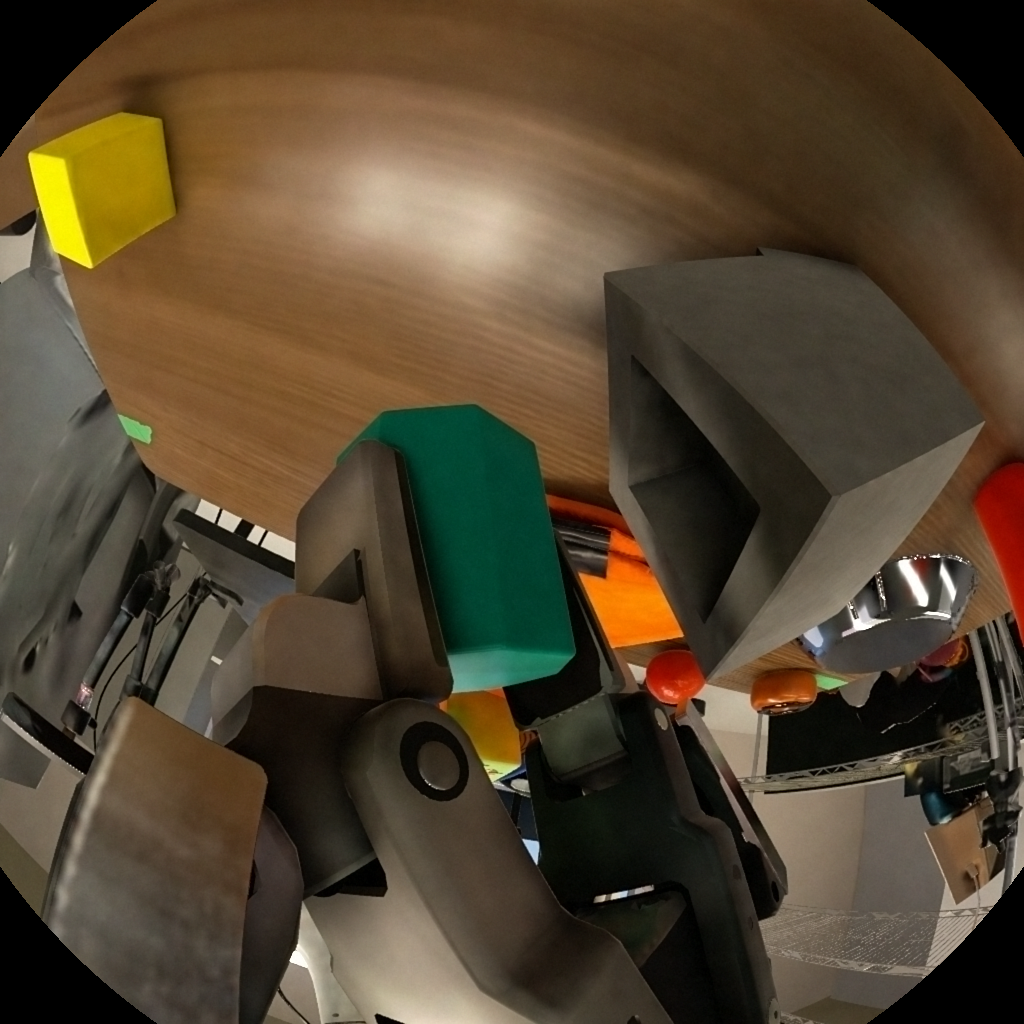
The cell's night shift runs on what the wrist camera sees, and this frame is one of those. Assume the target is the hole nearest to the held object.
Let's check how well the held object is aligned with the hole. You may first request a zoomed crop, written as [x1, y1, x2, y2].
[290, 170, 820, 700]
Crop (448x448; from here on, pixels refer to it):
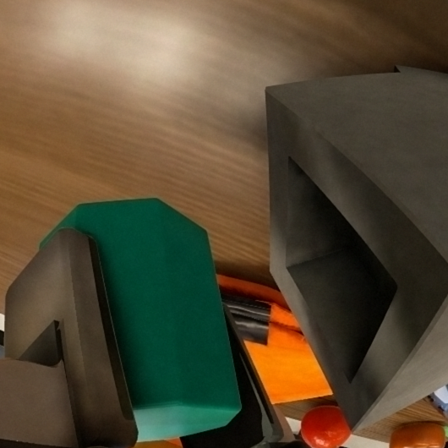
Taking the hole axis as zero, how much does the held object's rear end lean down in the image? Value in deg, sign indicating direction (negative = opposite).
-12.1
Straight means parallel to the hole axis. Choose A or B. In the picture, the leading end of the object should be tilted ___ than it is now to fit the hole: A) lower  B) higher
B
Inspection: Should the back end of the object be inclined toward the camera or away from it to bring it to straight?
The back end should be inclined 6.5° away from the camera.
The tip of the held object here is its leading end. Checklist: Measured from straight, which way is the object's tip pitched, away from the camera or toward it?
The tip is pitched 6.5° away from the camera.
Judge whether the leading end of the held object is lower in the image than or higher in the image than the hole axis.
Lower
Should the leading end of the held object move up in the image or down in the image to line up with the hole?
Up
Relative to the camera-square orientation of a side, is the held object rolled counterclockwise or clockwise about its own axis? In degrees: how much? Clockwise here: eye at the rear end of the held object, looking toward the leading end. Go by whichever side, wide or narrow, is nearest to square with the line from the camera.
24.4° counterclockwise
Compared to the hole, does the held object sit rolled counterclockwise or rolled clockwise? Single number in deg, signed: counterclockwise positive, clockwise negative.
-9.8
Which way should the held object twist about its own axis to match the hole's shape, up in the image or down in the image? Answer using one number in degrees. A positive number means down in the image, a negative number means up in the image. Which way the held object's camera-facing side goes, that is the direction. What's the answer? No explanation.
-9.8
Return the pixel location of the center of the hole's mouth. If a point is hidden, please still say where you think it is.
(325,273)
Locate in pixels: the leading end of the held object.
(218,325)
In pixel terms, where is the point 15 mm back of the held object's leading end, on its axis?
(146,332)
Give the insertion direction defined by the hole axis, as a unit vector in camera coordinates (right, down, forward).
[0.95, -0.30, 0.03]
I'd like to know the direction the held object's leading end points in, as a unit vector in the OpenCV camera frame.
[0.99, -0.08, 0.12]
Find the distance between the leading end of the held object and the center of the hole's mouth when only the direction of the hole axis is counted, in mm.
27
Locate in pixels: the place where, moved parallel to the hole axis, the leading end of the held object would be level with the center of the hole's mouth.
(330,288)
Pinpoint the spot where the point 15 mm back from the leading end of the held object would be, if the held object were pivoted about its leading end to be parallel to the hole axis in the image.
(150,346)
